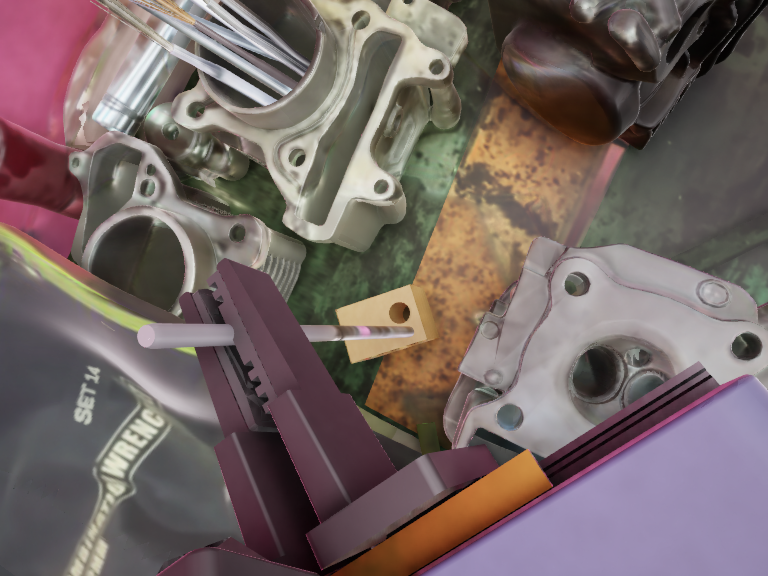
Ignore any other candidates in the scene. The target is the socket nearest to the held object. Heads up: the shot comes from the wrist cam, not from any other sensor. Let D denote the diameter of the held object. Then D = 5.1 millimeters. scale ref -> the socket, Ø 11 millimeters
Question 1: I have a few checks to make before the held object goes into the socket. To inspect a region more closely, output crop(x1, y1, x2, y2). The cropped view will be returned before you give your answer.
crop(380, 280, 490, 390)
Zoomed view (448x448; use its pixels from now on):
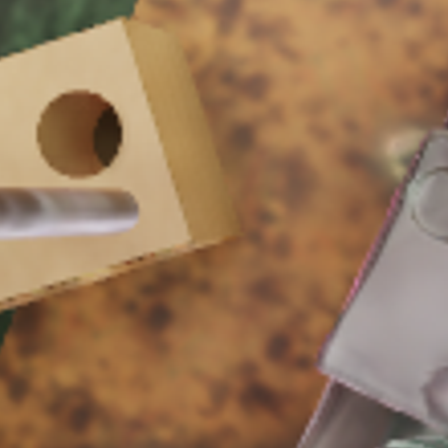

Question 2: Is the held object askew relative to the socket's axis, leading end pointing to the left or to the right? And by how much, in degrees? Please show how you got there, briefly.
Leading end at x=121, y=211
30 mm back along its center line: x=33, y=212
If it were straight, that would be at x=61, y=215
The difference has a component of 28.1 px to the left
At about 9.65 px/mm, that's 28.1 / 9.65 = 2.9 mm
Its back end leans asin(2.9 / 30) = 6° that way, so its leading end points to the right
Final answer: Right, 6°

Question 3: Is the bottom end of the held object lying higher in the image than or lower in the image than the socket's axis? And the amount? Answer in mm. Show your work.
Leading end at x=121, y=211, socket at x=79, y=134
Gap along the axis ≈ 22.7 mm
Pushed straight in, it lands at x=158, y=208
Its miss has a component of 74.4 px toward the bottom of the picture
Scale that way ≈ 8.05 px/mm
Offset = 74.4 / 8.05 = 9.2 mm
Final answer: Lower, 9.2 mm
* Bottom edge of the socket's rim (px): x=79, y=178
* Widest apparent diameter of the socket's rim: 89 px
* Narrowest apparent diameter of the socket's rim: 85 px
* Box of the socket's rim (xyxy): [36, 90, 122, 178]
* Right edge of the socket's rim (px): x=122, y=133
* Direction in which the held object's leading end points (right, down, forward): [0.34, 0.07, 0.94]
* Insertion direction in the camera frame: [0.25, 0.06, 0.97]
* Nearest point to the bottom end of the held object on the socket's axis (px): x=35, y=130
